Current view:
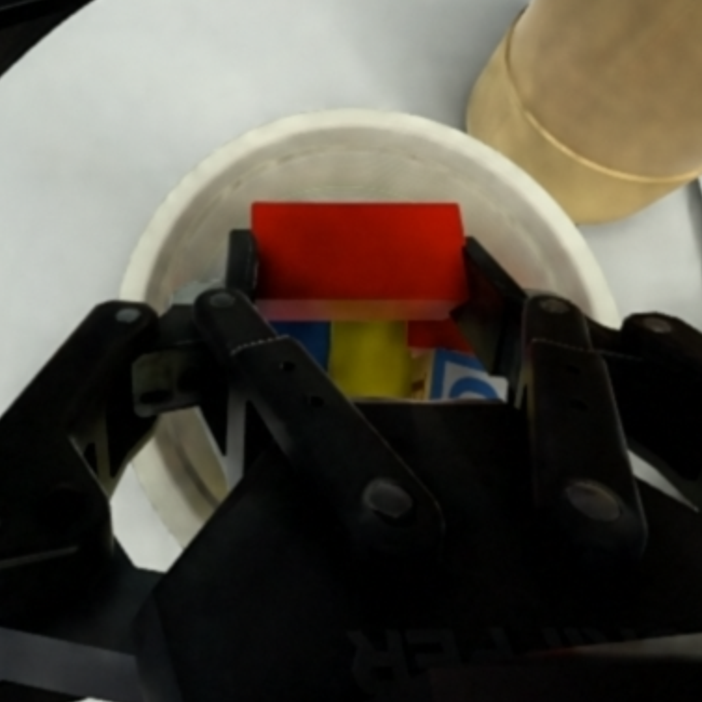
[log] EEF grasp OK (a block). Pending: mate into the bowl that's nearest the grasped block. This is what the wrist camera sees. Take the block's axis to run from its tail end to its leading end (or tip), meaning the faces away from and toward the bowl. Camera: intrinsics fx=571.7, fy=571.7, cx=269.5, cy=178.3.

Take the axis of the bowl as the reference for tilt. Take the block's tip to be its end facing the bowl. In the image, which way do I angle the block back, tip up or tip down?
Tip up
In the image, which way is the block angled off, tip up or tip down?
Tip down
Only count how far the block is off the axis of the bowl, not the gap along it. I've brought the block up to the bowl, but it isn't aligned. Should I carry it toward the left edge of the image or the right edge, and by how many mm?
The right edge, 7.2 mm
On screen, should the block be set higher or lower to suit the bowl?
lower
